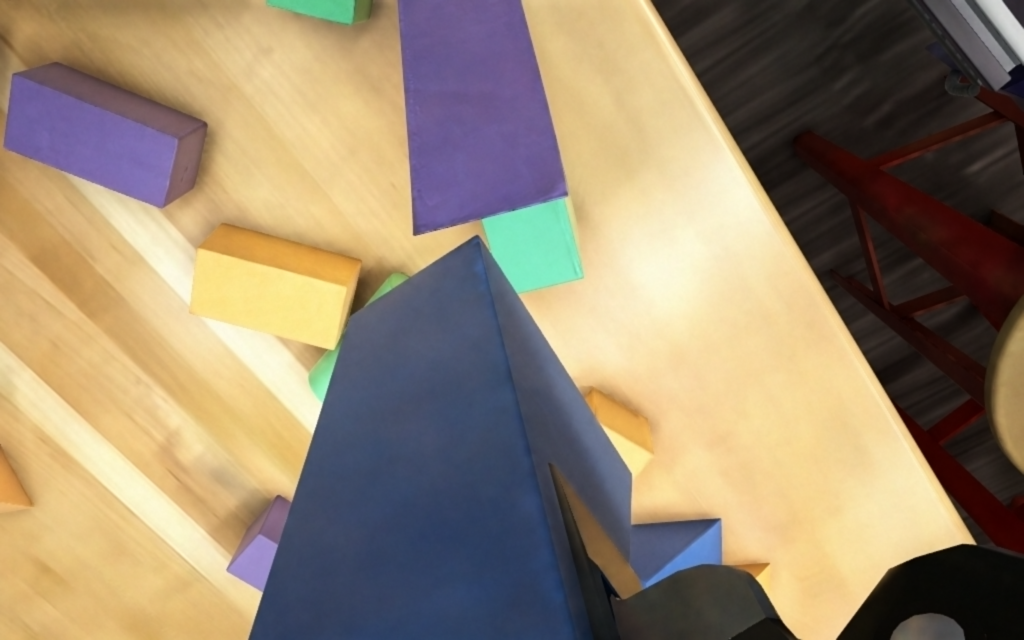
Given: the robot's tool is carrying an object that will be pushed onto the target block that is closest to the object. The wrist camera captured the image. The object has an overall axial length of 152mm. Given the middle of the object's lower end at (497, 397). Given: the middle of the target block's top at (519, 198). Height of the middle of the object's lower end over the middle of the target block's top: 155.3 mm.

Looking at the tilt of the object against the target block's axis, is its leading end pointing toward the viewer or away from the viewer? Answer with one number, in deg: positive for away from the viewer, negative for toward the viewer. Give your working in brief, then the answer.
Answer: If it were straight, the object would be seen about 31° from end-on
It's seen about 23° from end-on
Its back end leans 31 - 23 = 8° toward the viewer, so its leading end points away from the viewer
So: 8
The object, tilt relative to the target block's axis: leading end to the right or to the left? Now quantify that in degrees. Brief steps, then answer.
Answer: Leading end at (497, 397)
50 mm back along its center line: (512, 501)
If it were straight, that would be at (486, 530)
The difference has a component of 24.2 px to the right
At about 5.24 px/mm, that's 24.2 / 5.24 = 4.6 mm
Its back end leans asin(4.6 / 50) = 5° that way, so its leading end points to the left
So: 5° left
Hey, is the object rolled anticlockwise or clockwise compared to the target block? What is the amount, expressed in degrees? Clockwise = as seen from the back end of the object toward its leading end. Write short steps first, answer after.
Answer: Across its leading end, its midline runs from (436, 434) to (559, 359)
Matched to the target block, that would run from (427, 417) to (567, 377)
So it's rolled about 16° anticlockwise
So: 16° anticlockwise
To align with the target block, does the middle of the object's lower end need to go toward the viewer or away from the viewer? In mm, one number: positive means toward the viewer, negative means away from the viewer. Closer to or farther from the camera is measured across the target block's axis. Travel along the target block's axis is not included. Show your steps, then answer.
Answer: Leading end at (497, 397), target block at (519, 198)
Gap along the axis ≈ 155.3 mm
Pushed straight on, it lands at (513, 209)
Its miss has a component of 10.7 px away from the viewer
Scale that way ≈ 2.3 px/mm
Offset = 10.7 / 2.3 = 4.7 mm
So: 4.7
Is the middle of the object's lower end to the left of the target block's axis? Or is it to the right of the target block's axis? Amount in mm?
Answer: 2.3 mm left
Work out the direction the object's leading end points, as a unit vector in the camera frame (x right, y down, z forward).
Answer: [-0.07, -0.30, 0.95]
